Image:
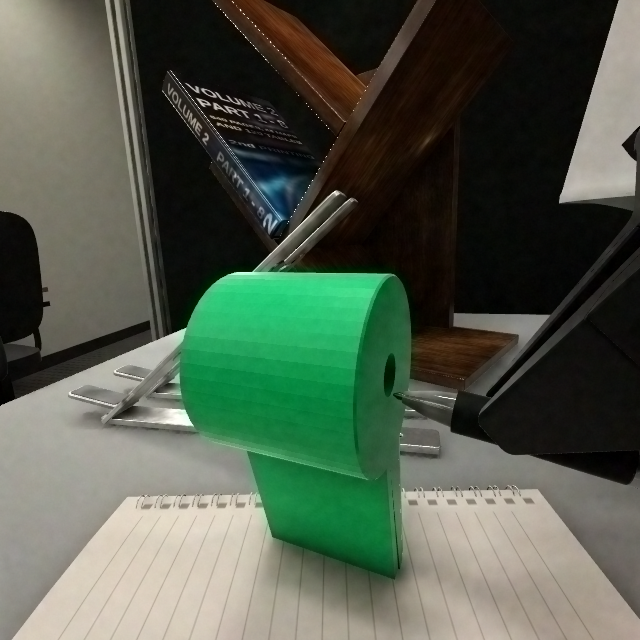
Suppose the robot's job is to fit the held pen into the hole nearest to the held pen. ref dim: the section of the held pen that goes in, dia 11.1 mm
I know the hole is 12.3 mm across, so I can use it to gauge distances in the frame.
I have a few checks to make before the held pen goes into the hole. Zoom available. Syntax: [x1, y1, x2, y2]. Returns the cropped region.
[350, 310, 510, 470]
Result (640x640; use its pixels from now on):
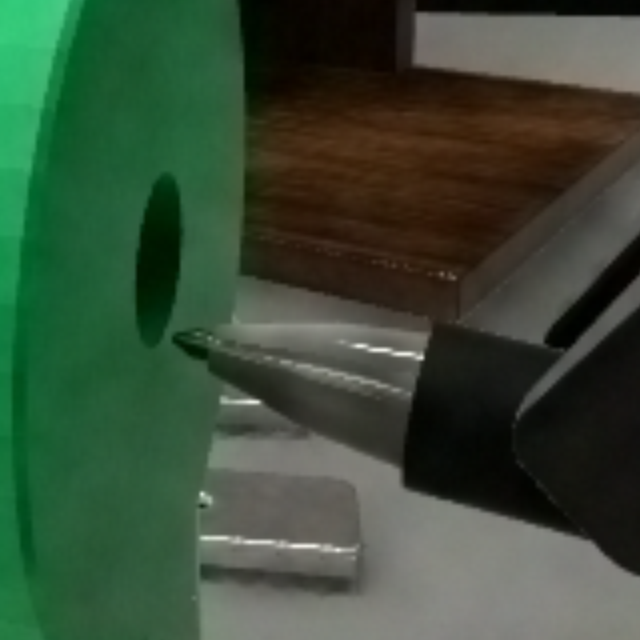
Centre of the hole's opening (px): [159, 260]
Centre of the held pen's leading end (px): [173, 337]
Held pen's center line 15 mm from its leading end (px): [394, 396]
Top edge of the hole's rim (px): [169, 172]
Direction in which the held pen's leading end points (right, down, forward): [-0.87, -0.17, 0.46]
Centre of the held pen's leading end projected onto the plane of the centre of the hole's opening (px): [158, 335]
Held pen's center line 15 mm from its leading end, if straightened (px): [398, 369]

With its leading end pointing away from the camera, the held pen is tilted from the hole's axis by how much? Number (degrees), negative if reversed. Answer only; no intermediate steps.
2

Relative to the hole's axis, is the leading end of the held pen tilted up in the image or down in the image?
Up

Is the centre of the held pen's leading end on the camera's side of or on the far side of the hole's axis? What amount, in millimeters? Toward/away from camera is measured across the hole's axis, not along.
Far side, 1.7 mm
